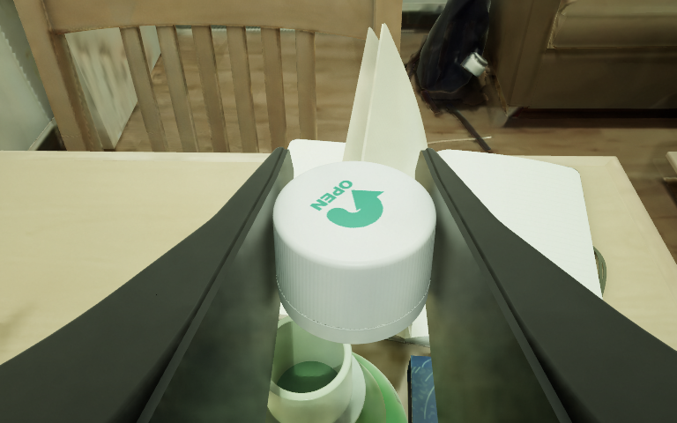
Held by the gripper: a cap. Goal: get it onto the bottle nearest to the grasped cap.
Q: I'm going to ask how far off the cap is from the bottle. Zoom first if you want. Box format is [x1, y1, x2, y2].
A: [160, 63, 520, 423]
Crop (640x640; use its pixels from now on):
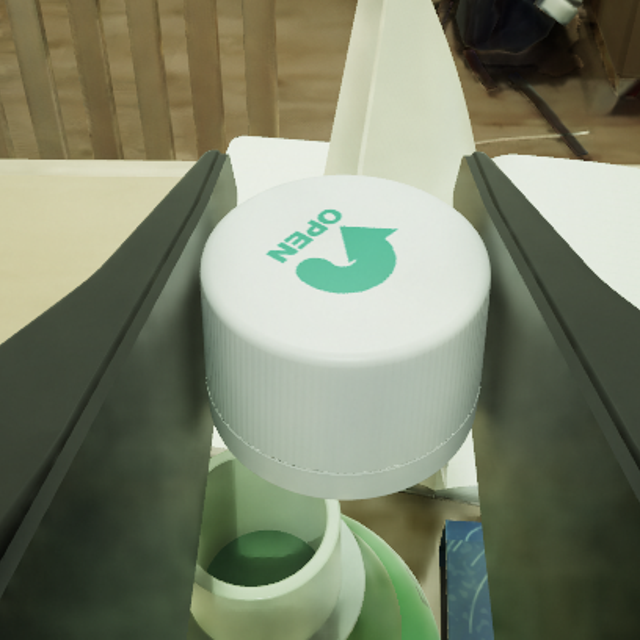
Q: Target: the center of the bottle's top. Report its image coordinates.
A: (255, 516)
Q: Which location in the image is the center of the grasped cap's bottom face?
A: (342, 388)
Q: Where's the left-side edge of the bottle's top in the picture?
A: (167, 523)
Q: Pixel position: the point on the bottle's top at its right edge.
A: (341, 509)
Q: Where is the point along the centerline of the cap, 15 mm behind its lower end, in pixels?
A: (344, 293)
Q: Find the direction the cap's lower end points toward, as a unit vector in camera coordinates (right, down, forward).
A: [0.01, 0.76, 0.65]
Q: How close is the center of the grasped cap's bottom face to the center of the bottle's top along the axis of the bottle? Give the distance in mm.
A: 34.2 mm
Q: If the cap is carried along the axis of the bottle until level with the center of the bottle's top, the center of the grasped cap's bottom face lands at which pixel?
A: (342, 530)
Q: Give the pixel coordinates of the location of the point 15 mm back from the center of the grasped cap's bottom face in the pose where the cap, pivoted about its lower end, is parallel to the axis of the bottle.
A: (342, 302)
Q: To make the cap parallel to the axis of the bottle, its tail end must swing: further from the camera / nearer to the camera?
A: Nearer
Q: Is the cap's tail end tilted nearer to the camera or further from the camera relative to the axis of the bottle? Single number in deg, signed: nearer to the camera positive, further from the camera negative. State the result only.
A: -5
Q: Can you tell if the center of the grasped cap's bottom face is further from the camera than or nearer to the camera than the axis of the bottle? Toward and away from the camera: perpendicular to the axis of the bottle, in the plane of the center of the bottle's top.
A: Nearer
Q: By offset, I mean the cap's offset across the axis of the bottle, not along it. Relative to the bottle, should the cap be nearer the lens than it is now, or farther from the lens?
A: Farther
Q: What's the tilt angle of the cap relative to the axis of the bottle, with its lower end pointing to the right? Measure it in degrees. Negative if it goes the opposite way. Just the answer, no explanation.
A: -1
